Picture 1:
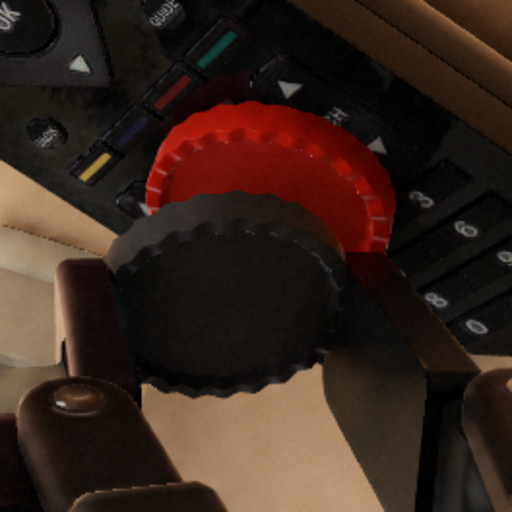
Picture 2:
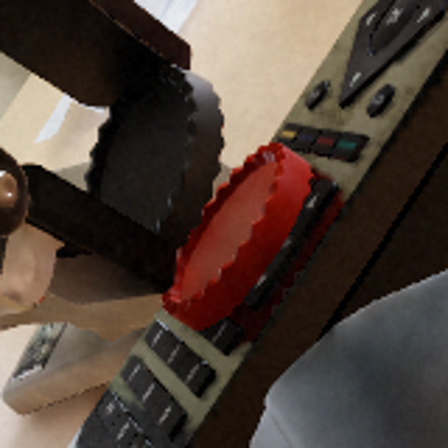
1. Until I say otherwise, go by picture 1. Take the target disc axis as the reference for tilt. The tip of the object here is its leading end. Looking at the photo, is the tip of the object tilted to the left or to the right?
To the left.
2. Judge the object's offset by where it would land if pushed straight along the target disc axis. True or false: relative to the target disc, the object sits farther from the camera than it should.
True
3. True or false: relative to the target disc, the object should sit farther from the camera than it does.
False
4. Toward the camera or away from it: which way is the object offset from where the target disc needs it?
Away
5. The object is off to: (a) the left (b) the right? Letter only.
a
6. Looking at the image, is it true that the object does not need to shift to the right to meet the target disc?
No
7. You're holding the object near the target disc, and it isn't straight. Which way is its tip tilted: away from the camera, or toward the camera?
away
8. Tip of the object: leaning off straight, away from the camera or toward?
Away
